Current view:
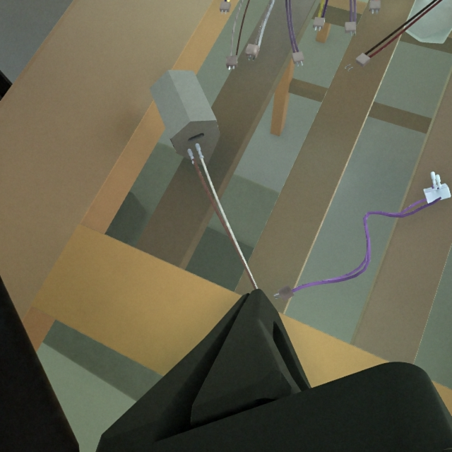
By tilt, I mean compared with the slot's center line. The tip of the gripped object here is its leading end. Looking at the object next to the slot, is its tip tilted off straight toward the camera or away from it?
Its tip is tilted off toward the camera.
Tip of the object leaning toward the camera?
Yes
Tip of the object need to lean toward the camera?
No
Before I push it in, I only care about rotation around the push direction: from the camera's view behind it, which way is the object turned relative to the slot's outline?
Counterclockwise
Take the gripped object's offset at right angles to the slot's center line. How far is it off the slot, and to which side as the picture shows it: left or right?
3.0 mm to the left
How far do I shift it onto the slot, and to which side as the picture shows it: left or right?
3.0 mm to the right
